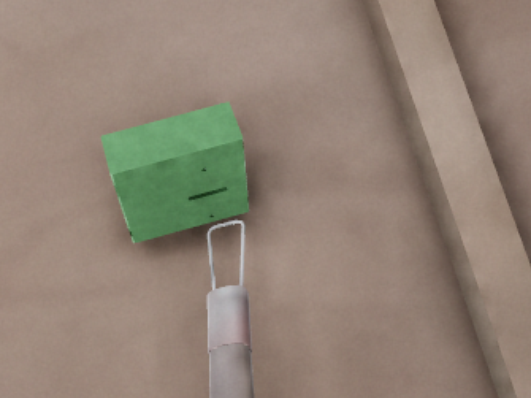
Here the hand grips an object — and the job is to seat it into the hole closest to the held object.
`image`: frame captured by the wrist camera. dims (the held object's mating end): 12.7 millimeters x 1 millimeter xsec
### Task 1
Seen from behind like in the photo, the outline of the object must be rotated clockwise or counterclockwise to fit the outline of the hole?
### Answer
clockwise
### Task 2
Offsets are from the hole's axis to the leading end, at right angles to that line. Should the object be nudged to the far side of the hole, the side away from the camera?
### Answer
Yes
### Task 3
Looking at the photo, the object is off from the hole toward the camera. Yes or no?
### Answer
Yes
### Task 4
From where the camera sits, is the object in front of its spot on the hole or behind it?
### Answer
in front
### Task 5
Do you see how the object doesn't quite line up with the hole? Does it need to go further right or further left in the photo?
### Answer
It needs to go further left.
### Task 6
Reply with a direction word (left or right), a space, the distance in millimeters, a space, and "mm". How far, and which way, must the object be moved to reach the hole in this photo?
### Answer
left 2 mm
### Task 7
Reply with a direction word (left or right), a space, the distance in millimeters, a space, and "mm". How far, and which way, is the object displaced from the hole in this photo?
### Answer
right 2 mm
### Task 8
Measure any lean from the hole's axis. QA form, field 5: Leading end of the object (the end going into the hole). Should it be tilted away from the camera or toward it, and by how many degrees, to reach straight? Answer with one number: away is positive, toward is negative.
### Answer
-9°
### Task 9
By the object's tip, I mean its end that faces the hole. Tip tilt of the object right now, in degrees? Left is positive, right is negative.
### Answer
-12°
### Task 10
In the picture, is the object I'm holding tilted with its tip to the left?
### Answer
No
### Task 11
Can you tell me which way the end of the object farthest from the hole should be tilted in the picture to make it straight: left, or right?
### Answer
Right
